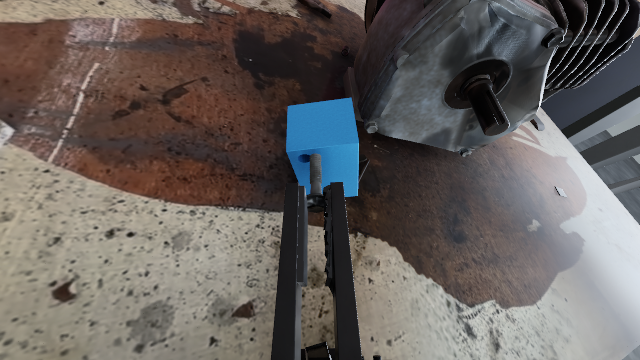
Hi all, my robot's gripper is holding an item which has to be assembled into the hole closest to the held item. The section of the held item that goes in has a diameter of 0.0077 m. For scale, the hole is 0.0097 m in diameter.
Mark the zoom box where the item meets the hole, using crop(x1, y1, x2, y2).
crop(260, 130, 360, 230)
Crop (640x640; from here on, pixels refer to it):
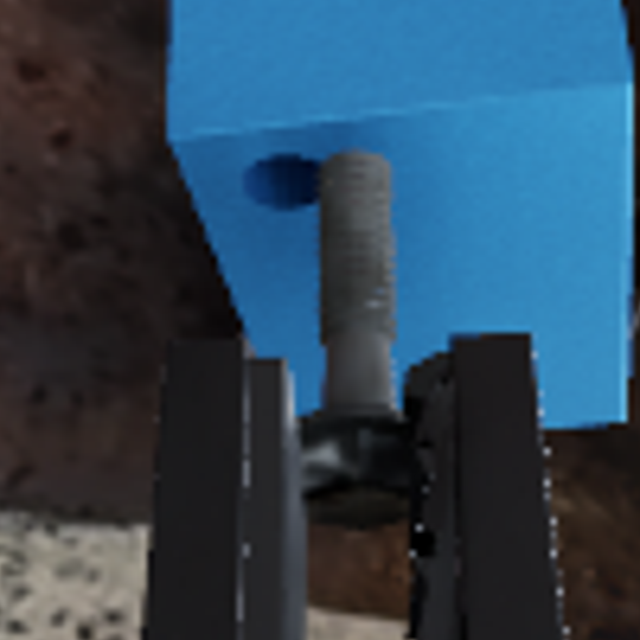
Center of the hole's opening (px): (286, 183)
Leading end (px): (354, 171)
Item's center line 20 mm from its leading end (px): (357, 344)
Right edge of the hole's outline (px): (332, 181)
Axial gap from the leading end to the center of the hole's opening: 2 mm
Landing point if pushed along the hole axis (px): (354, 157)

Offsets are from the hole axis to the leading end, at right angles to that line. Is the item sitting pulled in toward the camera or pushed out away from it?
Pulled in toward the camera, 4 mm.

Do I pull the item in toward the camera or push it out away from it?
Push it out away from the camera, 4 mm.

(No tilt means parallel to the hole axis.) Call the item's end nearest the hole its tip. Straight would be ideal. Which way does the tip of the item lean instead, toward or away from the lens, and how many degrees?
Toward the lens, 3.5°

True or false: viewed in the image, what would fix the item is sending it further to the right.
False

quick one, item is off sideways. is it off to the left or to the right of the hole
to the right
